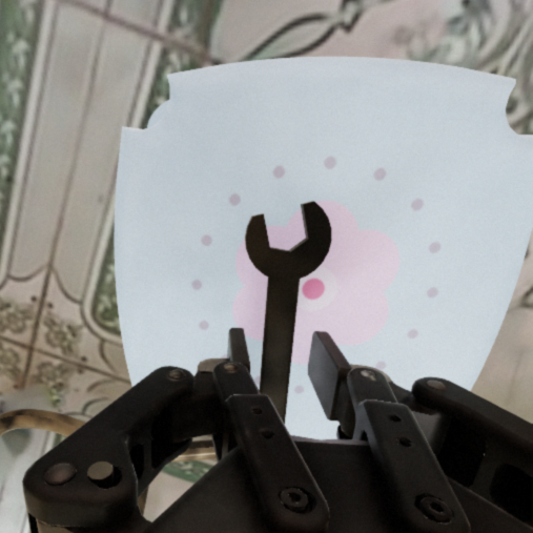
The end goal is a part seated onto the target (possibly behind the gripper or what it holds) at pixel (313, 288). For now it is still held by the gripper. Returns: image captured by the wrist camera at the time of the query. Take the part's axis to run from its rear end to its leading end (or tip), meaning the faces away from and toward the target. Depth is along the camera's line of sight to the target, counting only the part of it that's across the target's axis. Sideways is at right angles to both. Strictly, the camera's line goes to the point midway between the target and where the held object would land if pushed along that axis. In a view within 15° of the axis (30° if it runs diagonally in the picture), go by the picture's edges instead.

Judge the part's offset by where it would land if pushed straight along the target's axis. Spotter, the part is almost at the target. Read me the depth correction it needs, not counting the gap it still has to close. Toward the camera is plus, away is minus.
+9.6 mm

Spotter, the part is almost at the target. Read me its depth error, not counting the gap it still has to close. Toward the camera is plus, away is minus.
-9.6 mm

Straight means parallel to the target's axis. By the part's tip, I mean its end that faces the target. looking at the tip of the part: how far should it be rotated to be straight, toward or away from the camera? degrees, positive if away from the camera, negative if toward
-3°

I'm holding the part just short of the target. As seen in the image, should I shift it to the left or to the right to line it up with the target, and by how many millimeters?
To the right, 31.3 mm

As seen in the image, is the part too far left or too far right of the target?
Too far left

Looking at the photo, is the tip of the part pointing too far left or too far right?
It's pointing too far left.
